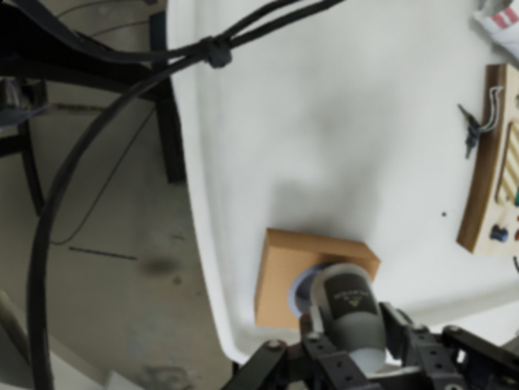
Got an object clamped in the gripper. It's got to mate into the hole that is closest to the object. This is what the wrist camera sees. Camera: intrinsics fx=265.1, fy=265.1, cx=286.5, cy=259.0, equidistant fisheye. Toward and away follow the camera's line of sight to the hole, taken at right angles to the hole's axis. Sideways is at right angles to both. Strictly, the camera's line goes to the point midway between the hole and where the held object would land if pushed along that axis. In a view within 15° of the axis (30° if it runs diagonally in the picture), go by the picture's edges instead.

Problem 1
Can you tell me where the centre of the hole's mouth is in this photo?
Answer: (324, 295)
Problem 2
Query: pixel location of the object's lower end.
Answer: (341, 290)
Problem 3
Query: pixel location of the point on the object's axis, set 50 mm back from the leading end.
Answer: (354, 338)
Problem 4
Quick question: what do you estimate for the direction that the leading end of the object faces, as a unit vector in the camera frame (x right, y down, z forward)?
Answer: [0.00, -0.48, 0.88]
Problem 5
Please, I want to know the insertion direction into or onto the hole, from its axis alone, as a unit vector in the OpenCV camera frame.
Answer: [-0.14, -0.46, 0.88]
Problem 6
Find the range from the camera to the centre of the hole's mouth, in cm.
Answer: 20.8 cm
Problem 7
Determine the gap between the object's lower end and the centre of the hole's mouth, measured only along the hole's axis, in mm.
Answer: 10 mm
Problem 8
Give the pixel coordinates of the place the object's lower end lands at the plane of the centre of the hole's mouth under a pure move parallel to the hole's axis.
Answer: (337, 283)
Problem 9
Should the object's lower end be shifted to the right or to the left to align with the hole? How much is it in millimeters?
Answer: Left, 13 mm
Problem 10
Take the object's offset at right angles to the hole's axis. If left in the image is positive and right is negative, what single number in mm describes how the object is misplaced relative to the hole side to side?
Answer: -13 mm
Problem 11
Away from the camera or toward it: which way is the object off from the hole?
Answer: toward
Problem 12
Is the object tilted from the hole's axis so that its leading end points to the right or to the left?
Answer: Right
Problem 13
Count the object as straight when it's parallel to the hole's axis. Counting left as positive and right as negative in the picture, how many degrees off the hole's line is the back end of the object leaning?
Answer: 8°
